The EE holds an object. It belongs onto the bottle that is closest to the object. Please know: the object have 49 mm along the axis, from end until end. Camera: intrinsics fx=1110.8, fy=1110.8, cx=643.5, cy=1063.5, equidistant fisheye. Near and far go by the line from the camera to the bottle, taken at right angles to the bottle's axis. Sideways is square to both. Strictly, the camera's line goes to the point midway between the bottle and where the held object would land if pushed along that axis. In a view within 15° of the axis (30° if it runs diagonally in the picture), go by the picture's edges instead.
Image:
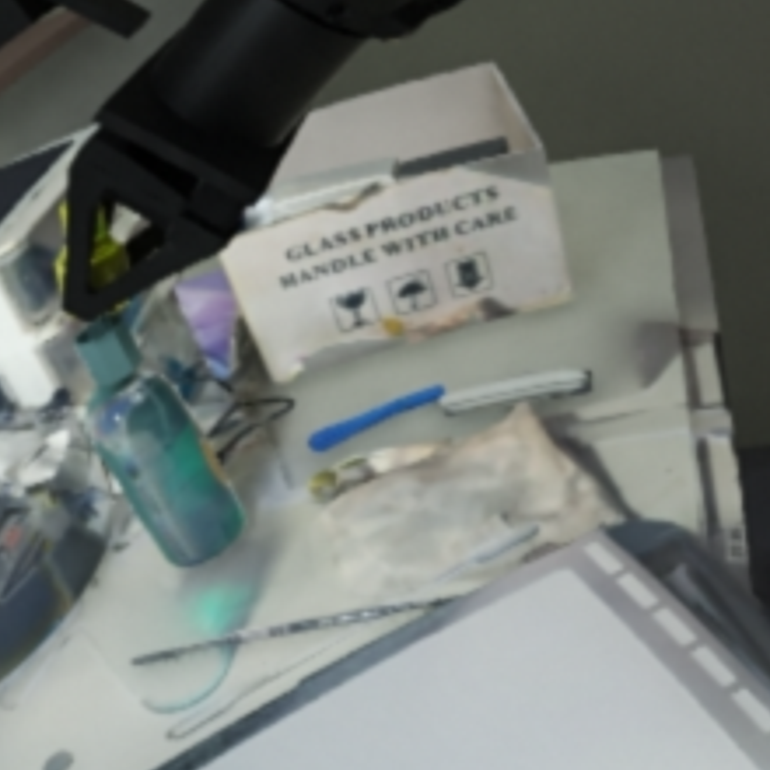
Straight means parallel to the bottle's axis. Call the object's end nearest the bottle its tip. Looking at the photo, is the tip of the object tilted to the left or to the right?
To the left.
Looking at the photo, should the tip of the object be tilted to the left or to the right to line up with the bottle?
To the right.
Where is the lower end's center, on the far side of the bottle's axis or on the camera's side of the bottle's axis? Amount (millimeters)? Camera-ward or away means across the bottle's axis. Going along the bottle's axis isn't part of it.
Unclear from this view: somewhere between 2.0 mm to the camera's side and 17.0 mm to the far side. A closer look or another angle would help.
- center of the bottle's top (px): (97, 329)
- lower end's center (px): (99, 303)
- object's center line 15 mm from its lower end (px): (93, 273)
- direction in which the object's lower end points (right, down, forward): [-0.14, 0.38, 0.91]
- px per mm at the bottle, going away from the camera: 0.8
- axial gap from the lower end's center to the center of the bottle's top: 10.2 mm
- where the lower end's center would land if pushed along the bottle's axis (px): (109, 322)
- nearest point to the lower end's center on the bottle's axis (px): (87, 310)
